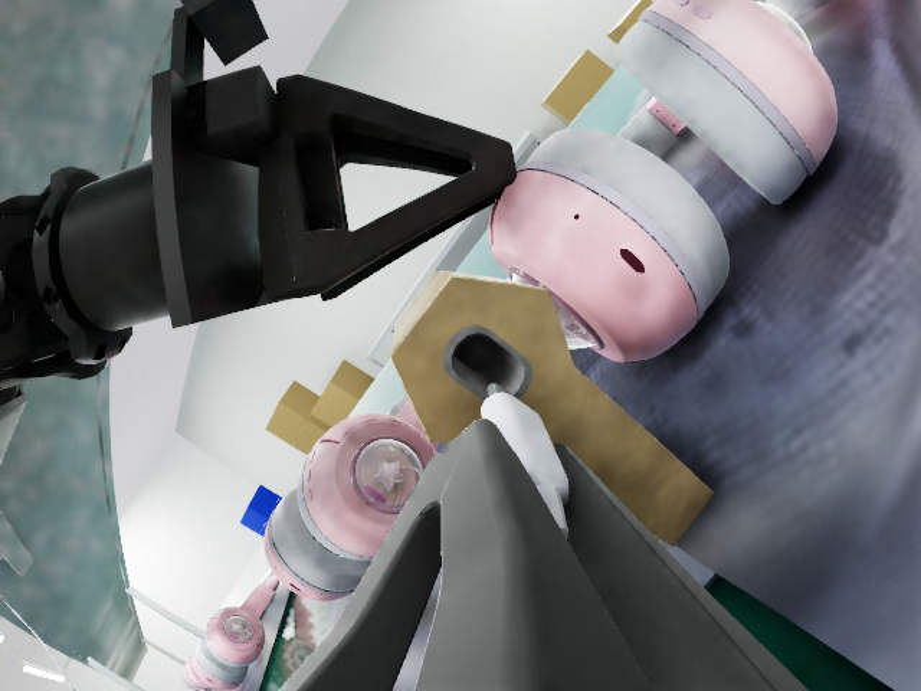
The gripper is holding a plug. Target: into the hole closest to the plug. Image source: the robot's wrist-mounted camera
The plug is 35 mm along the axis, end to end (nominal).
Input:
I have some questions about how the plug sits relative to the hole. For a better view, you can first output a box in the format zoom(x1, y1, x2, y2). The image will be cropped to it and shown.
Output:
zoom(390, 300, 640, 550)
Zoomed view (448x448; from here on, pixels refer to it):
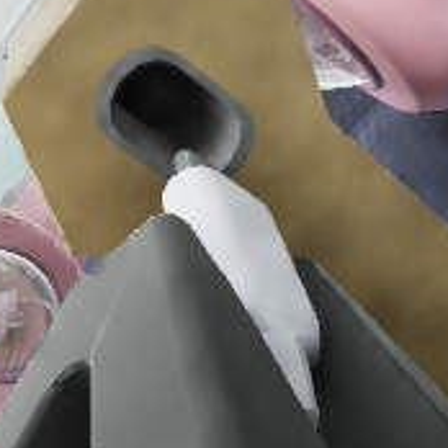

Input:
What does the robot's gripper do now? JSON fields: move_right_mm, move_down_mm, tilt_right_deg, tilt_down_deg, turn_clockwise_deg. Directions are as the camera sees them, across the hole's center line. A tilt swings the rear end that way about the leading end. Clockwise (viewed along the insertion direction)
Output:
{"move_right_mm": -2.7, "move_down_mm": -5.0, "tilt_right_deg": 3, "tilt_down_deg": -11, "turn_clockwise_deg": 0}

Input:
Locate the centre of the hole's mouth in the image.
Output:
(176, 122)

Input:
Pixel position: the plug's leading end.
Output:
(205, 174)

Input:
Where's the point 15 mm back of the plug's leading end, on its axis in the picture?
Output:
(235, 259)

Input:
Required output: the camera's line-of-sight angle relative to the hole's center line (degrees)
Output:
18

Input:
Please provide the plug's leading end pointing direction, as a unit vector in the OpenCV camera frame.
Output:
[-0.08, -0.39, 0.92]

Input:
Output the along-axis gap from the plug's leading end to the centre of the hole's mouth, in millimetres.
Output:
2.9

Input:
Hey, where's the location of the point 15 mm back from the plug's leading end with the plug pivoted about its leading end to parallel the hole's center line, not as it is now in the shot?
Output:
(244, 230)

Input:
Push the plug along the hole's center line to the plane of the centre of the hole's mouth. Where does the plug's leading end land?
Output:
(200, 166)
